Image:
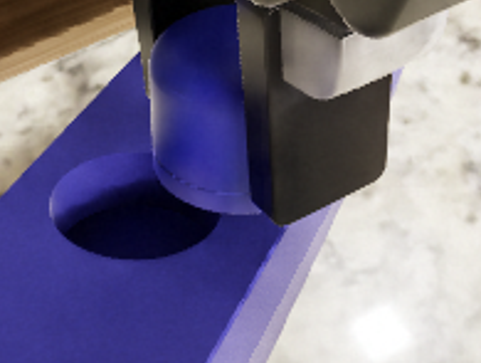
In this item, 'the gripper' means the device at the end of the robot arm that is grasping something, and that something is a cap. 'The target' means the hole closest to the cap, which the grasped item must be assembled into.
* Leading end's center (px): x=242, y=158
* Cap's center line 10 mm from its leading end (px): x=242, y=108
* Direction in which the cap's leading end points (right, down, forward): [0.06, 0.71, 0.70]
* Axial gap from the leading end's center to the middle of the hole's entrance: 12.6 mm
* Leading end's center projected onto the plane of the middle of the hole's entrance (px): x=237, y=215
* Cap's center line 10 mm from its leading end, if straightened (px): x=246, y=108
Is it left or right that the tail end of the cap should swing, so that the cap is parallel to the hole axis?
Right
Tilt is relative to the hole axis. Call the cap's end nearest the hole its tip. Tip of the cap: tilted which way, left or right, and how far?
4° to the right
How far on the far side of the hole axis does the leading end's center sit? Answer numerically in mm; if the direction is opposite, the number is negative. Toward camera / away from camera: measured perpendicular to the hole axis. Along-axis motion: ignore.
-2.7
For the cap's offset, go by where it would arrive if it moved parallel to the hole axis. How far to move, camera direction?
2.7 mm away from the camera.
